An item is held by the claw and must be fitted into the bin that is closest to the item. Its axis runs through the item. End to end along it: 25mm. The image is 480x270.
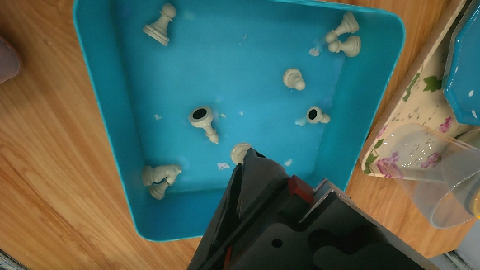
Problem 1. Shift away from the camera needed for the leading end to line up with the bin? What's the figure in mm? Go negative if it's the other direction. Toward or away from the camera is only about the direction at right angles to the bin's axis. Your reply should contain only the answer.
4.0
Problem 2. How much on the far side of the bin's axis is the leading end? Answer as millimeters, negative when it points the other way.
-4.0
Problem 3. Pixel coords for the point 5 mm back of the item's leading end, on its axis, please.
[244, 156]
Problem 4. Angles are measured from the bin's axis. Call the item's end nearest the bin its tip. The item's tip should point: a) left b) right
b
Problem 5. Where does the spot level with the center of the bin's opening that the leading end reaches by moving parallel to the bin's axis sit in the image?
[240, 149]
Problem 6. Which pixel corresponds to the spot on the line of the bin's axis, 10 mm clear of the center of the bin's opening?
[260, 156]
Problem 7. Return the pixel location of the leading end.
[241, 152]
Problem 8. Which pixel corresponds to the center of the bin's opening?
[256, 148]
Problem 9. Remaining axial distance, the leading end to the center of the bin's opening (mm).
4.0 mm
